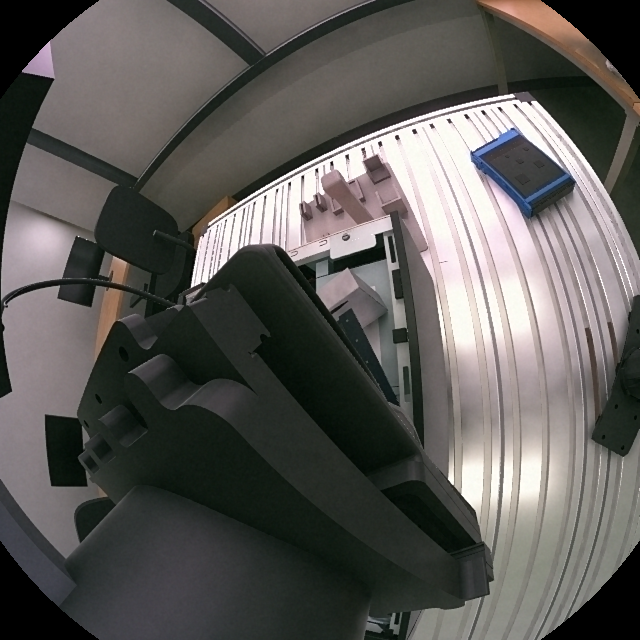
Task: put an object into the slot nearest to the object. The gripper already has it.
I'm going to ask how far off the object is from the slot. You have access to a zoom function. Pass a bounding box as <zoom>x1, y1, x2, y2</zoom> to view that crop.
<zoom>280, 270, 380, 370</zoom>
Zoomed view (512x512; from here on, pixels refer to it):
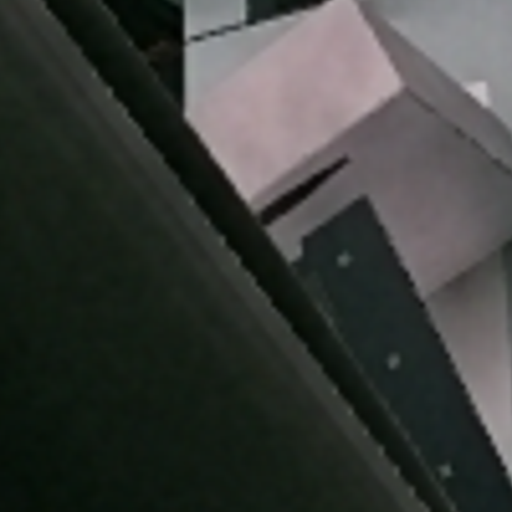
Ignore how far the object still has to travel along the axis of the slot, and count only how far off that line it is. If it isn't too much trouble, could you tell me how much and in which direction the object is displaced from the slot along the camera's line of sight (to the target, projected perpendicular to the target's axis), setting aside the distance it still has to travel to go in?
9.5 mm toward the camera
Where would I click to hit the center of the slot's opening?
(257, 223)
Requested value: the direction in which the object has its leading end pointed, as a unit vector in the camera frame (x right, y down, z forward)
[-0.35, -0.81, 0.47]
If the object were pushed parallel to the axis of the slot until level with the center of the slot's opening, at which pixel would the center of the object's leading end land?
(238, 193)
